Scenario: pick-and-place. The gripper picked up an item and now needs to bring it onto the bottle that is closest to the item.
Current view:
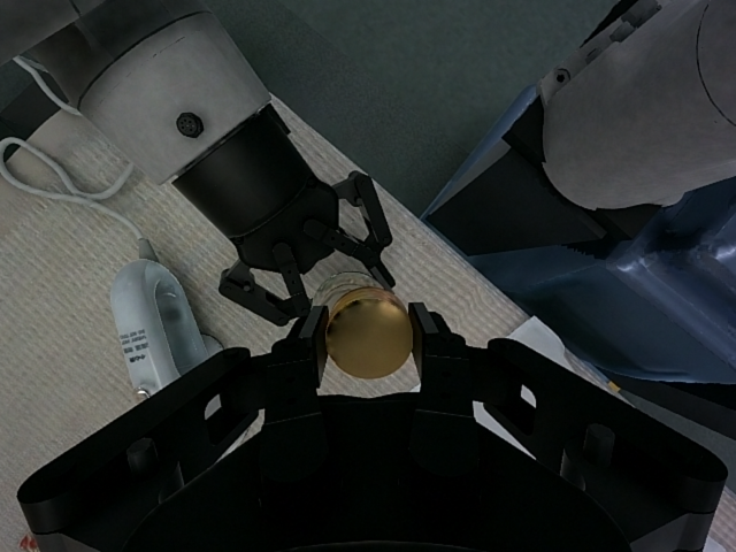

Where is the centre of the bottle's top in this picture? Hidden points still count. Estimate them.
x=348, y=320
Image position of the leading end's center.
x=369, y=324
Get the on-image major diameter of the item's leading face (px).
81
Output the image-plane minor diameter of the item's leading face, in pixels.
74
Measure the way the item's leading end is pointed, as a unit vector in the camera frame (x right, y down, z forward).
[0.00, -0.26, 0.97]
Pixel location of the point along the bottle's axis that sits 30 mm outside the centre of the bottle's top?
x=346, y=331
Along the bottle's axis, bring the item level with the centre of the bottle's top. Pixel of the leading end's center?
x=368, y=320
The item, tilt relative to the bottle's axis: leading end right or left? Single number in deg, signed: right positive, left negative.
1
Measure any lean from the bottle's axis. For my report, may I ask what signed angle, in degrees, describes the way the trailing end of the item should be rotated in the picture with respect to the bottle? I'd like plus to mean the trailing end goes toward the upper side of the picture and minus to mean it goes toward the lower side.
+14°
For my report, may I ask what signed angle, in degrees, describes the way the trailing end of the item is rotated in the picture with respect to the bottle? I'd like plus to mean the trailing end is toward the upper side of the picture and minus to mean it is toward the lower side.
-14°
